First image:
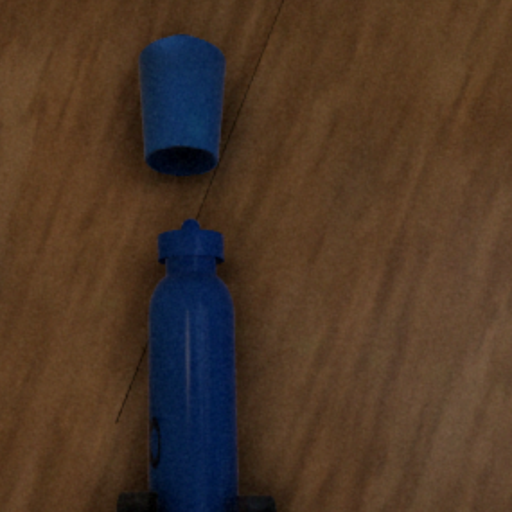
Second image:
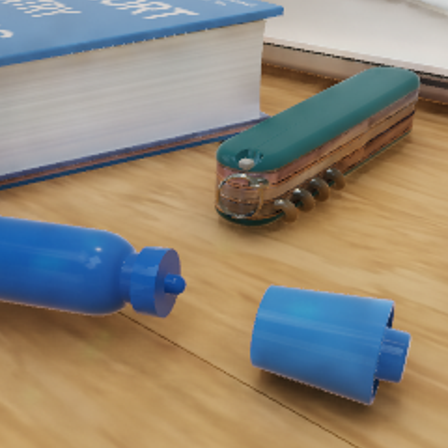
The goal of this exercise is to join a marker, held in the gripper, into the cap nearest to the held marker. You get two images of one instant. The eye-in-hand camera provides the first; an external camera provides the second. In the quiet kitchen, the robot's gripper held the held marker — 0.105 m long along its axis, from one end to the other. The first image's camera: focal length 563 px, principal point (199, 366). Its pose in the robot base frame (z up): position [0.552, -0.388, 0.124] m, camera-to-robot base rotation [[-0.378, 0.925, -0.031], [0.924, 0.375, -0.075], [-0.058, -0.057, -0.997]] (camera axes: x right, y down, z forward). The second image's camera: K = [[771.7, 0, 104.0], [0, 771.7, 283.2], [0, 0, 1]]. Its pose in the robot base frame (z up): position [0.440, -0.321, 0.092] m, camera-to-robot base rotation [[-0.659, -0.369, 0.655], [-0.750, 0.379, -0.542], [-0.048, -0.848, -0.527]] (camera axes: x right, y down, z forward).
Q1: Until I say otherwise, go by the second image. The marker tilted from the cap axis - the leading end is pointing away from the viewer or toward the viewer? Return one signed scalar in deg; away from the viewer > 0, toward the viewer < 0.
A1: -2
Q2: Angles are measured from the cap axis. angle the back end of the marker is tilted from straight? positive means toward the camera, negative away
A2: -2°
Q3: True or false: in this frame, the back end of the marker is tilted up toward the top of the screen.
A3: False
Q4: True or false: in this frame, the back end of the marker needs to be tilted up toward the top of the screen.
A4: True
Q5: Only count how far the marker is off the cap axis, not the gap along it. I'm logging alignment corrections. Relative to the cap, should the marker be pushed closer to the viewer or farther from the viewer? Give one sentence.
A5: It should be pushed farther from the viewer.
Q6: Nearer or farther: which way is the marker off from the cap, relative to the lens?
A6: Nearer
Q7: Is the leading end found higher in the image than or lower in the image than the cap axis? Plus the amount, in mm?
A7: higher, 4.0 mm
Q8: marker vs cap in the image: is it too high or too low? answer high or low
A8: high
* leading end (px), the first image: (190, 218)
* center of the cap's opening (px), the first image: (181, 162)
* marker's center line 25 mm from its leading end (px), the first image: (192, 347)
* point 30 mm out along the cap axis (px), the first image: (180, 305)
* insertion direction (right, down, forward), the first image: [0.01, -1.00, 0.06]
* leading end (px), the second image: (185, 286)
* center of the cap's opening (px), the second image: (262, 325)
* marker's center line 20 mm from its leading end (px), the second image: (89, 271)
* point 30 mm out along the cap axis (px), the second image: (115, 292)
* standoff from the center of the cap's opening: 14.1 mm
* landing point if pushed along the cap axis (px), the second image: (260, 302)
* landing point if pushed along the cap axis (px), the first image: (191, 147)
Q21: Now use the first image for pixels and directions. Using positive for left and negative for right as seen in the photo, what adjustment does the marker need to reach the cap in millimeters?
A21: +1.9 mm
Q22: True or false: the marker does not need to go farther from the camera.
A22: False
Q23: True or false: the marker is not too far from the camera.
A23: True
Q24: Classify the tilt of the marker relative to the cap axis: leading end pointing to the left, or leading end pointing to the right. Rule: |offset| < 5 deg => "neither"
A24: neither
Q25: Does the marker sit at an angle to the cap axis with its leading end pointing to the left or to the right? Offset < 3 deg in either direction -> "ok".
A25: ok
